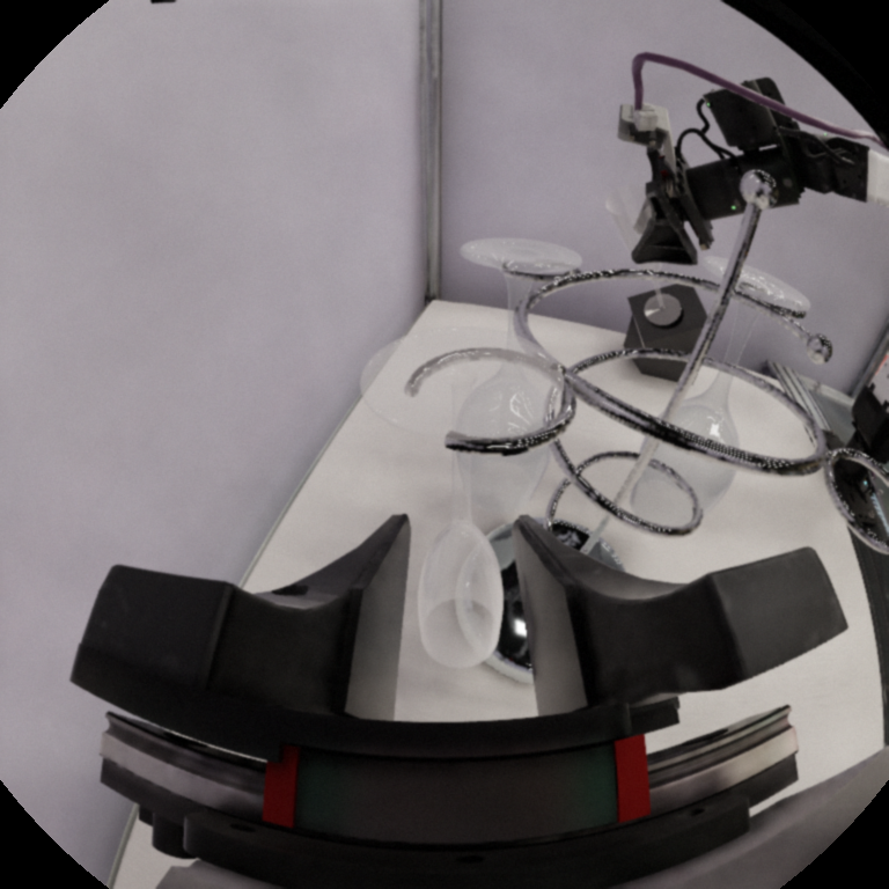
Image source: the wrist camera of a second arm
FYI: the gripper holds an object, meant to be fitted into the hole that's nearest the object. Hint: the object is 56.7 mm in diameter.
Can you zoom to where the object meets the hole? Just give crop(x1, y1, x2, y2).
crop(570, 190, 760, 380)
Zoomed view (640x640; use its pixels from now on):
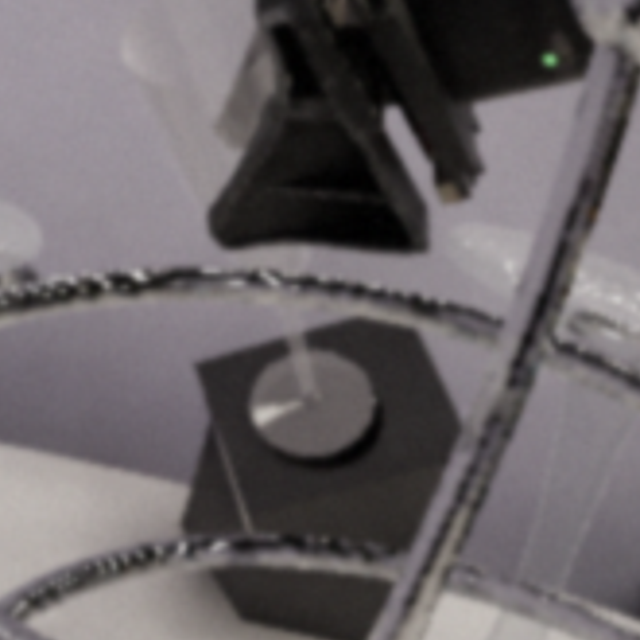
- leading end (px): (311, 403)
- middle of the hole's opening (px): (320, 416)
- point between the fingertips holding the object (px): (209, 167)
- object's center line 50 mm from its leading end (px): (293, 331)
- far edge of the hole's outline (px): (310, 365)
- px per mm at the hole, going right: 2.2
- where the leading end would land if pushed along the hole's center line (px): (312, 408)
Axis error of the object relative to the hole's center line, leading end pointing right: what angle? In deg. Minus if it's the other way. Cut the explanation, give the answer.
2
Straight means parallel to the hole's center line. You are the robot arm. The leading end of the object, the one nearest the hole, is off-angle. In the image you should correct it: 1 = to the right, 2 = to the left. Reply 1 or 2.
2
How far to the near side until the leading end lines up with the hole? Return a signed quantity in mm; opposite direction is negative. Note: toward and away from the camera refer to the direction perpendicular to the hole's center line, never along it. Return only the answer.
4
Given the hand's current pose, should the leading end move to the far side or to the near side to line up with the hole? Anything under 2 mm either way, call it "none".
near side
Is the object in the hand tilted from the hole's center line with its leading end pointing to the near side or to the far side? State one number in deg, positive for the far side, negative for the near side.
2
